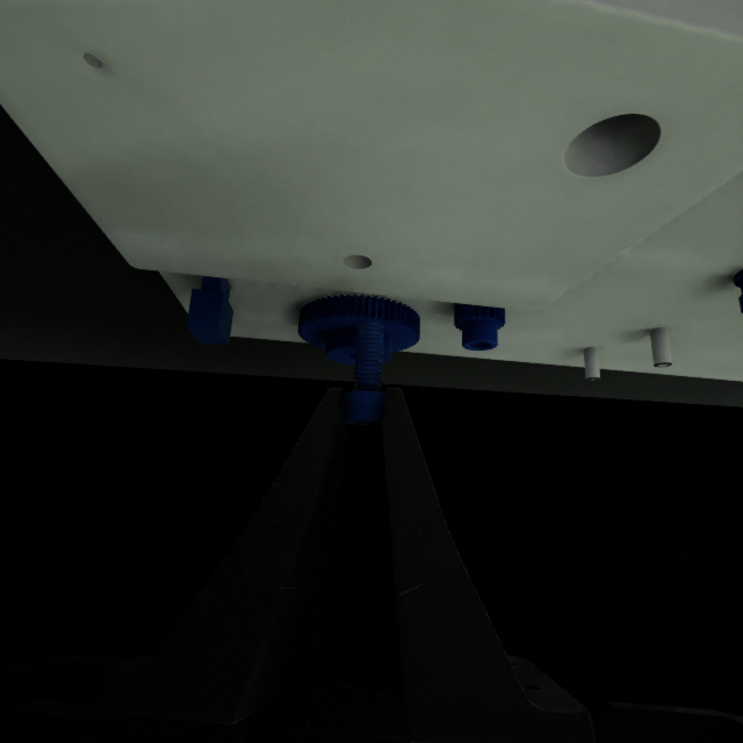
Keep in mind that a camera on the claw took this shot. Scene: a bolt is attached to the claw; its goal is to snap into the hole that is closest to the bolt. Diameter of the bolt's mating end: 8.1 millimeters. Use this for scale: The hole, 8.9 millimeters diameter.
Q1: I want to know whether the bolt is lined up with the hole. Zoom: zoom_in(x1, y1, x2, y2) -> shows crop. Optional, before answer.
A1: zoom_in(230, 170, 510, 450)
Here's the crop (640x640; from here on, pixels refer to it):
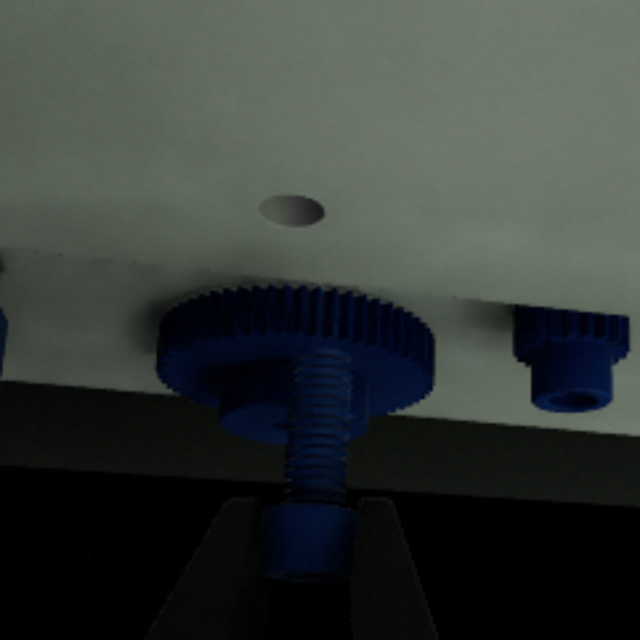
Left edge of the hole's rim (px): [258, 210]
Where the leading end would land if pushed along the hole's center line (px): [329, 198]
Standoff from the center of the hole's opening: 22.9 mm

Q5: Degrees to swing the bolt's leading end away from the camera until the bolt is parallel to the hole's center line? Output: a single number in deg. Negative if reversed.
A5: 1.0

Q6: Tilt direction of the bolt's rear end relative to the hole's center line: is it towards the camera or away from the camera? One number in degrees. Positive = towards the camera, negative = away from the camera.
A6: -1.0
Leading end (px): [322, 358]
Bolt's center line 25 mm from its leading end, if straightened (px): [314, 549]

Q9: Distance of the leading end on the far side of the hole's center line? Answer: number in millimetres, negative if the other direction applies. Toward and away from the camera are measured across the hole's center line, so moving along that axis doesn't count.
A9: -4.4

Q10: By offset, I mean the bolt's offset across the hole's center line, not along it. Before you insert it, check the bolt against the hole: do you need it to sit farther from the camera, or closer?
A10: Farther
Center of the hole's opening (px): [291, 212]
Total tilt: 1.3°
